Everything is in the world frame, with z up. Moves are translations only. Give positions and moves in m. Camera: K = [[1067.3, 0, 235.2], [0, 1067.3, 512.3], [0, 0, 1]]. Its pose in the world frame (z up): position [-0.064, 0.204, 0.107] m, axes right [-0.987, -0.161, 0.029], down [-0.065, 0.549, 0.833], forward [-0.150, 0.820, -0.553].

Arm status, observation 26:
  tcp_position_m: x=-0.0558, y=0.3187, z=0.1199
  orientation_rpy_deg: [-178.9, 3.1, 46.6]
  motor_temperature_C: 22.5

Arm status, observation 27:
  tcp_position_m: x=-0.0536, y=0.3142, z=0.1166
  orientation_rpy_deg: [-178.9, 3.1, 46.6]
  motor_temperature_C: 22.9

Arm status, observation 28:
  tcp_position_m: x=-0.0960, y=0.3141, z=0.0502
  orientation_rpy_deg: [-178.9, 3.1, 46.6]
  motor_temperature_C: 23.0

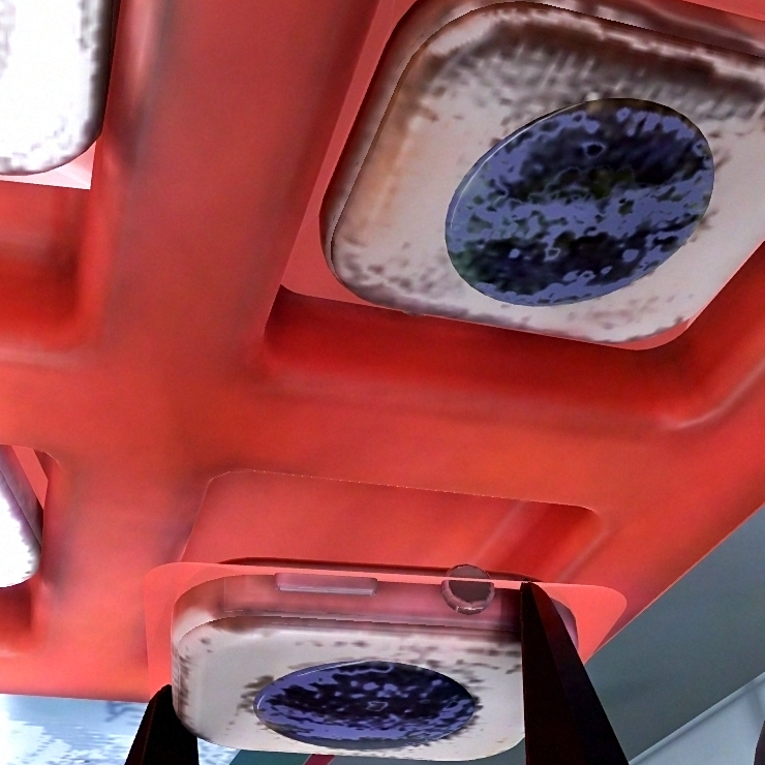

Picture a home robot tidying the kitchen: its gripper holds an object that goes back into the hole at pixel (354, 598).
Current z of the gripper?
0.0502 m
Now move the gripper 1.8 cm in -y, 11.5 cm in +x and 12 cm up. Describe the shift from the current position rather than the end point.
x=0.1150, y=-0.0180, z=0.1200
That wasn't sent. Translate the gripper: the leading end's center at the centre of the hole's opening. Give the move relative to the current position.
x=-0.0081, y=0.0270, z=-0.0204
